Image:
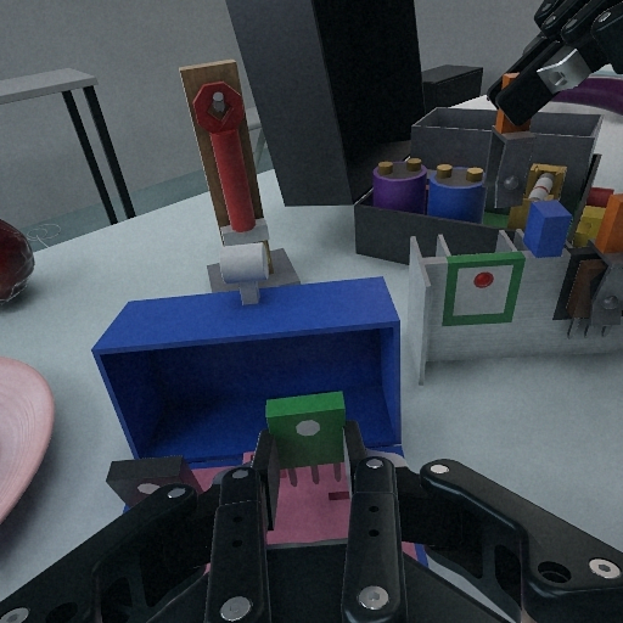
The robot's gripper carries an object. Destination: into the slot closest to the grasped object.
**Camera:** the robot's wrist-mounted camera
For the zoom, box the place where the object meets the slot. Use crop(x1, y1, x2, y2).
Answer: crop(230, 350, 410, 530)
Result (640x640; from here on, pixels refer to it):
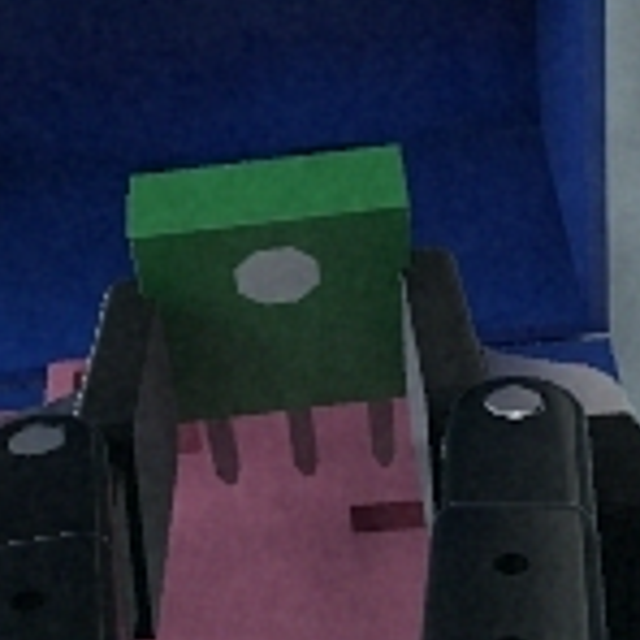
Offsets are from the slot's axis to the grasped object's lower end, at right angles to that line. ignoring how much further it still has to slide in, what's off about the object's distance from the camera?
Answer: it's too far
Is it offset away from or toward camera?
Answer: Away
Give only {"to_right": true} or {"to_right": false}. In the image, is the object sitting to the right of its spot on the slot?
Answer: {"to_right": false}
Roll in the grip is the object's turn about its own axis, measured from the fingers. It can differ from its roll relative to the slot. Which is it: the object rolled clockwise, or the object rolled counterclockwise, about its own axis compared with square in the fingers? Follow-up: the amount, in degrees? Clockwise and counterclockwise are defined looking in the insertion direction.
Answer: counterclockwise, 2°
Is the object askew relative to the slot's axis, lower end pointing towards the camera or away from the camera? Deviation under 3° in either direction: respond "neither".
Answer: neither
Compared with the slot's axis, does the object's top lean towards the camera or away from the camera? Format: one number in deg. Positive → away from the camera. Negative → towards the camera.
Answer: 1
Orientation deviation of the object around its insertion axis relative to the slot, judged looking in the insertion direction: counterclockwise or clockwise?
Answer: counterclockwise
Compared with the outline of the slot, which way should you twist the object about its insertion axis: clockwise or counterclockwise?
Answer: Twist it clockwise.
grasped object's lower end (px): (308, 472)
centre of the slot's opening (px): (445, 512)
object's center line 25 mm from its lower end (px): (290, 353)
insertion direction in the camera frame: [0.10, 0.79, 0.60]
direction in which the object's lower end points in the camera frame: [0.09, 0.80, 0.60]
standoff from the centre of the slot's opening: 8.0 mm
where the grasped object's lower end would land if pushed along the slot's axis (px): (313, 506)
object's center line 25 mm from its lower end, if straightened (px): (289, 355)
